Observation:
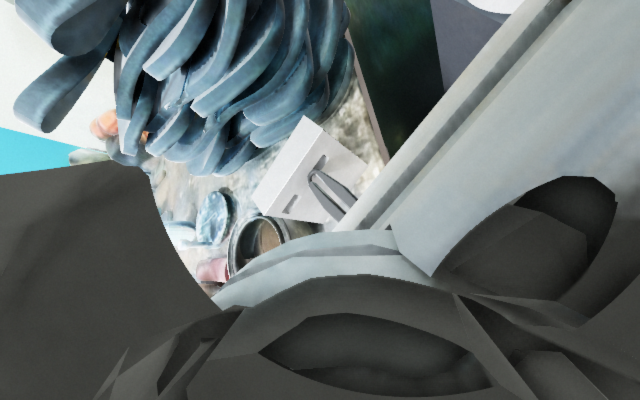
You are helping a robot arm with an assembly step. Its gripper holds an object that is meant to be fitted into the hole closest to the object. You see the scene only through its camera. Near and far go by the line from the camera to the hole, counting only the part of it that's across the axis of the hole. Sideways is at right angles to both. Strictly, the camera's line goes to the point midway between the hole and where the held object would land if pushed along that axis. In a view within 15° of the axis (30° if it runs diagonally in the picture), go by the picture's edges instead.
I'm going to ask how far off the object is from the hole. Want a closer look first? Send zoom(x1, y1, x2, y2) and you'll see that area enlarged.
zoom(250, 130, 360, 240)
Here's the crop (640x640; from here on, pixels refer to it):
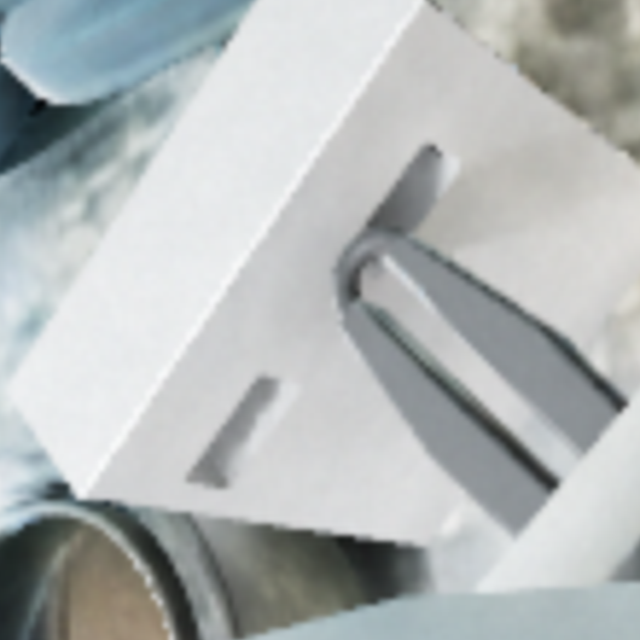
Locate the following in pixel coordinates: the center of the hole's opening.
(401, 213)
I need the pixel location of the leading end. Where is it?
(346, 247)
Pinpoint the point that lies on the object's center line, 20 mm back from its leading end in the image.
(429, 329)
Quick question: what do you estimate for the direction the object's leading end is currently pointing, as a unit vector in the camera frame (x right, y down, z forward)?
[-0.57, -0.61, 0.56]
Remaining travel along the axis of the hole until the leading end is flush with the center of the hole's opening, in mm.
1.1 mm
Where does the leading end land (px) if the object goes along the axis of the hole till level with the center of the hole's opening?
(342, 243)
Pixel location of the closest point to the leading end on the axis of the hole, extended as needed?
(405, 217)
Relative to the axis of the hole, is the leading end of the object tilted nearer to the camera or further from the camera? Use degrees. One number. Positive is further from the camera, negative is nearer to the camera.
1.3
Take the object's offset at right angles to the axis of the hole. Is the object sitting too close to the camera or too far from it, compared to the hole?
Too close
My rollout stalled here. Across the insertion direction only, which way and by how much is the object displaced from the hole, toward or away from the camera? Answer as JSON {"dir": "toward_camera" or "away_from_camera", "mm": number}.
{"dir": "toward_camera", "mm": 5.1}
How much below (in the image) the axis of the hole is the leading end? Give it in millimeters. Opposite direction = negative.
8.8
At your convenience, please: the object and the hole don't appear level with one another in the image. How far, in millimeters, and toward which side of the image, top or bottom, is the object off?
Toward the bottom, 8.8 mm
